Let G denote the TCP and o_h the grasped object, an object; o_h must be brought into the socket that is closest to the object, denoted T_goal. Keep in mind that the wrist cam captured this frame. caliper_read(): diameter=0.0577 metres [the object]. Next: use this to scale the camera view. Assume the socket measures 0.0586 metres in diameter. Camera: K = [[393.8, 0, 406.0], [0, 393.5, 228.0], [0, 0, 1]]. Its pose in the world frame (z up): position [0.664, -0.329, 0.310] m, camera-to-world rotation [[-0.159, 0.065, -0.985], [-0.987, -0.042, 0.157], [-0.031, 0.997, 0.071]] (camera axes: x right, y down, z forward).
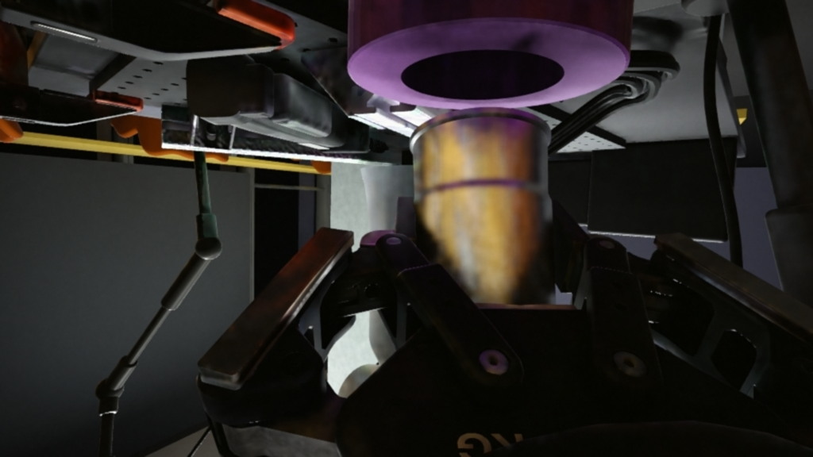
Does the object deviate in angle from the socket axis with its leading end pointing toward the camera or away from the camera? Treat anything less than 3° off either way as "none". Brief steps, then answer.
If it were straight, the object would be seen about 82° from end-on
It's seen about 65° from end-on
Its rear end leans 82 - 65 = 17° toward the camera, so its leading end points away from the camera
=> away
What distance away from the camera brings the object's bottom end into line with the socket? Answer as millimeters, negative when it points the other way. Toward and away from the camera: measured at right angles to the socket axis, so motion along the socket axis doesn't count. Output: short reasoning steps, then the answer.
Leading end at (478,142), socket at (479,79)
Gap along the axis ≈ 20.3 mm
Pushed straight in, it lands at (480,93)
Its miss has a component of 13.3 px away from the camera
Scale that way ≈ 0.73 px/mm
Offset = 13.3 / 0.73 = 18.2 mm
=> -18.2
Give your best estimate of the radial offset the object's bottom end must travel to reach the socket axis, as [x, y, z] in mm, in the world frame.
[18.1, 0.7, 0.0]
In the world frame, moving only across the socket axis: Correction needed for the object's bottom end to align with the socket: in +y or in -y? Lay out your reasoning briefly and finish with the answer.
Move right ≈ -0.5 mm, along [0.01, -1.00, 0.00]
Move away from the camera ≈ -18.1 mm, along [-1.00, -0.01, 0.00]
y: -0.5 × -1.0 + -18.1 × -0.01 = 0.7 mm
=> +y
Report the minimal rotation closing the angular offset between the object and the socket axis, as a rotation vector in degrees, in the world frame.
[-3, -16, 0]
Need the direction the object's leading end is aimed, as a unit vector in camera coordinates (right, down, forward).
[0.02, -0.98, 0.22]
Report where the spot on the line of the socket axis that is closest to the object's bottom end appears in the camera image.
(477,135)
